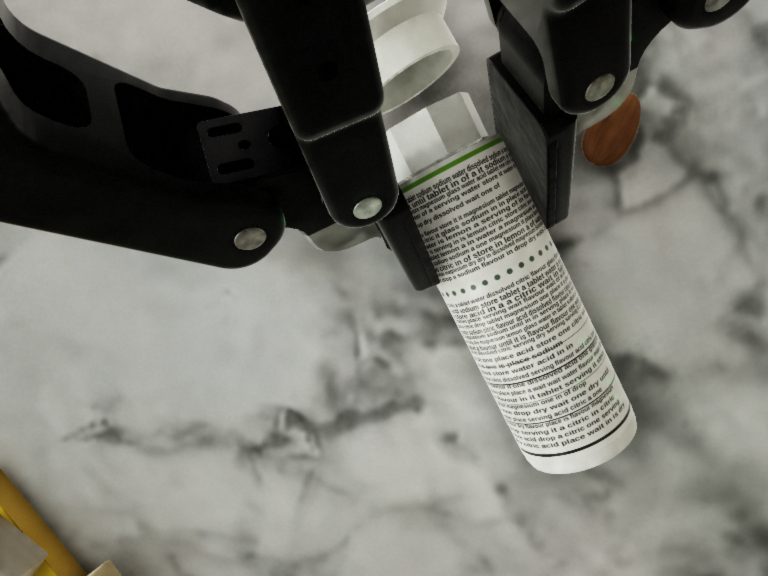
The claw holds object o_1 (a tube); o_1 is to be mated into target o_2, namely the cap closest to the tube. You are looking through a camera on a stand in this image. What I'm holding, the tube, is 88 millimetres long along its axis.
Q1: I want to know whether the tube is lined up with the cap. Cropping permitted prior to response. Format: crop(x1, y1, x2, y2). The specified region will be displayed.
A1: crop(270, 0, 730, 460)
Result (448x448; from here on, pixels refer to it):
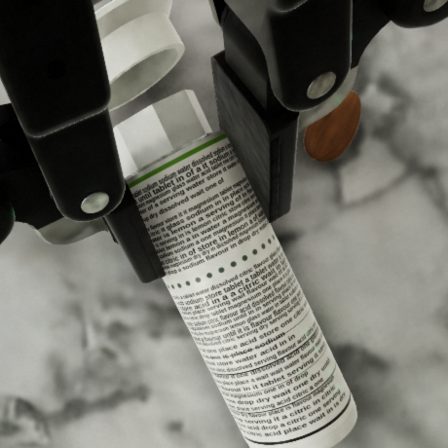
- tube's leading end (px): (147, 113)
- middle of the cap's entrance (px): (135, 81)
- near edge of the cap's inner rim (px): (128, 69)
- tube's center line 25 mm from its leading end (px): (194, 208)
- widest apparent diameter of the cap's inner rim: 103 px
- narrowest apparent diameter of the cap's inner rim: 26 px
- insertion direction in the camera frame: [-0.53, -0.85, -0.03]
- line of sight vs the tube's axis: 83°
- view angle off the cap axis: 76°
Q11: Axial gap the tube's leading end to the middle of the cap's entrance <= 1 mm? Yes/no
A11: no
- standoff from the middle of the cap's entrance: 10.0 mm
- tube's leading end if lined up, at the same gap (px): (156, 116)
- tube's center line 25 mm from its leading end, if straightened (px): (202, 204)
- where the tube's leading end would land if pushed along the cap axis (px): (125, 77)
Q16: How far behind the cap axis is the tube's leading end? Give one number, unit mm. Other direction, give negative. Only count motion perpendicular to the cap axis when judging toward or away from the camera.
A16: -8.8
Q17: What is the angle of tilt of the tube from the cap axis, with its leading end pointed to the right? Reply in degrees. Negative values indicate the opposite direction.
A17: 5
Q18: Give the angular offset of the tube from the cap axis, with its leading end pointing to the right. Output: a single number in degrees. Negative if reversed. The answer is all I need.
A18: 5
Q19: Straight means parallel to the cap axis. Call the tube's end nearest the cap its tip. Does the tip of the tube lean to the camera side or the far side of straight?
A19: It leans to the camera side, by 4°.
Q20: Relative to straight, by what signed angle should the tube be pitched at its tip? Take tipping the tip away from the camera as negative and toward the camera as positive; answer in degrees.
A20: -4°
